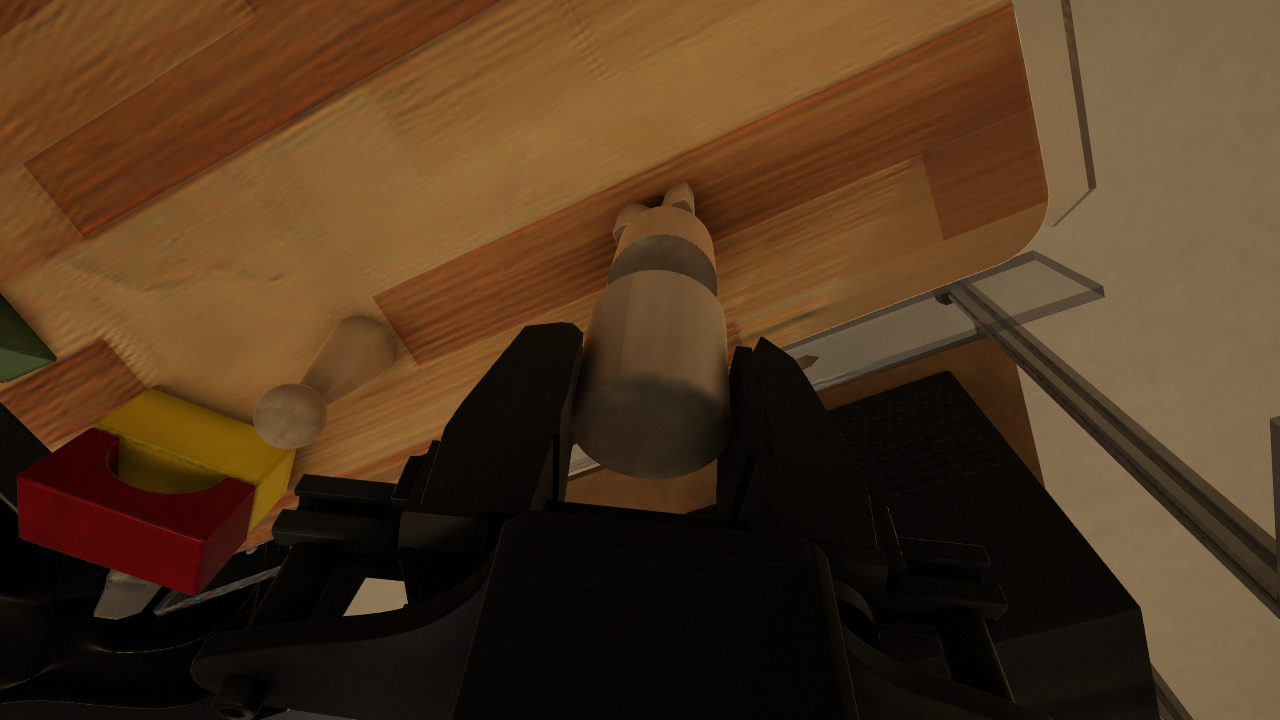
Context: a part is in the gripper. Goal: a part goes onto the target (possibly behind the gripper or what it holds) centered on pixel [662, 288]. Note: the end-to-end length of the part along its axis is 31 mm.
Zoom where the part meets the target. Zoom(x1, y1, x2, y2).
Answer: zoom(430, 80, 780, 430)
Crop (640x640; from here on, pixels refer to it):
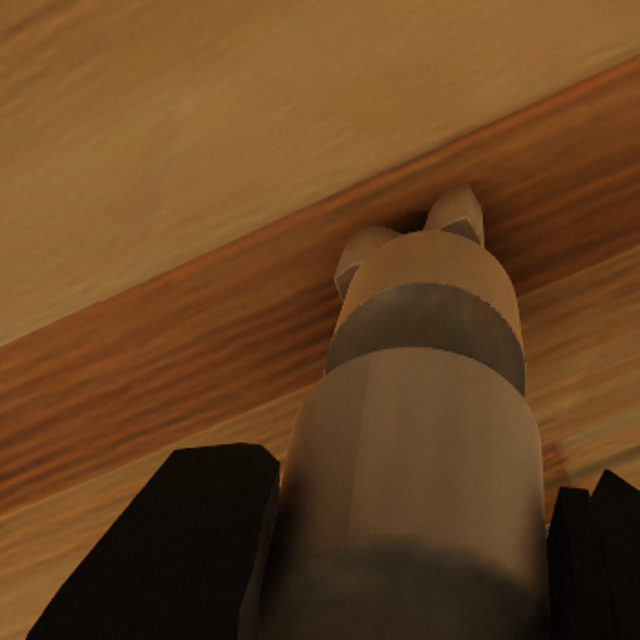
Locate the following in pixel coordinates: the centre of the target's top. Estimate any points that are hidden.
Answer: (424, 381)
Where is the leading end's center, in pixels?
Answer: (415, 445)
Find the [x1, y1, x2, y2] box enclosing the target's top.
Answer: [323, 281, 526, 473]
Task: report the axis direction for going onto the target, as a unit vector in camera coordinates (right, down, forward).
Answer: [0.06, -0.45, 0.89]
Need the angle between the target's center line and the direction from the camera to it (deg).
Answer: 20°
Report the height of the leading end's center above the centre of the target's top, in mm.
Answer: 30.4 mm
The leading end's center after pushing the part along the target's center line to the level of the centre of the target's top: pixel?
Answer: (424, 359)
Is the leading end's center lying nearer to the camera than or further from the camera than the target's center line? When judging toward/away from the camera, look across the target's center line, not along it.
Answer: nearer
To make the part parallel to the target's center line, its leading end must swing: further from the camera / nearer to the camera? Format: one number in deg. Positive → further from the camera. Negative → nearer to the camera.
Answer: 16
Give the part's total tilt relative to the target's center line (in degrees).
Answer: 16°
